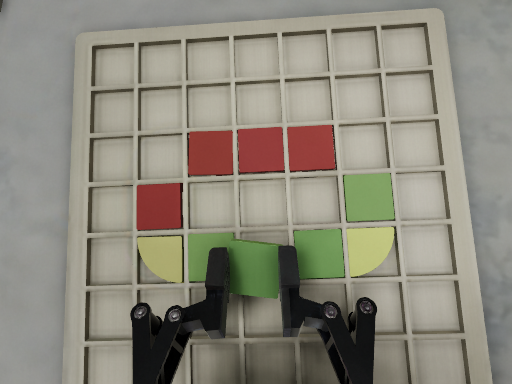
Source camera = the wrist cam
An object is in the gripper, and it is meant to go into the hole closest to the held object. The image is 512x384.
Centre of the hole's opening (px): [265, 255]
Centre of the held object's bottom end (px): [254, 267]
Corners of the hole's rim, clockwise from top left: [240, 232], [288, 230], [291, 280], [241, 281]
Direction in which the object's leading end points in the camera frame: [0.03, -0.09, 1.00]
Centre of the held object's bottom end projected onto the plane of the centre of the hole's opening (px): [255, 261]

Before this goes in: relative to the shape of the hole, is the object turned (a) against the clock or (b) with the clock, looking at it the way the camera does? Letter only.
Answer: b

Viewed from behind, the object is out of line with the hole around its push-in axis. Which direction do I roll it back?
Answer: Counterclockwise

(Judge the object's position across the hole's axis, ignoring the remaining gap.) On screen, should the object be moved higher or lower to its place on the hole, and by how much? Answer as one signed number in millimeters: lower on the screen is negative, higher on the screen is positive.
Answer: +3 mm

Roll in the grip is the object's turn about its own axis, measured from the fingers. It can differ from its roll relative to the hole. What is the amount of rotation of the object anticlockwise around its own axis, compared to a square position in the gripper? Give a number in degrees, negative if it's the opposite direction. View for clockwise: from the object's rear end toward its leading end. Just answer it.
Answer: -9

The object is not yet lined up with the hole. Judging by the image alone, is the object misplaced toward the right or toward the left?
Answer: Toward the left

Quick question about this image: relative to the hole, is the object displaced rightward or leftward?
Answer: It's displaced leftward.

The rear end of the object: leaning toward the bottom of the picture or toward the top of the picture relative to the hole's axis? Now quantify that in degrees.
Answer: Unclear from this view: somewhere between 7 deg down and 41 deg down. A closer look or another angle would help.

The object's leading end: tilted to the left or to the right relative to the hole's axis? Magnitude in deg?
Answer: Can't tell exactly from this view: probably between 20 deg left and 14 deg right. I'd look again from closer, or from another side.
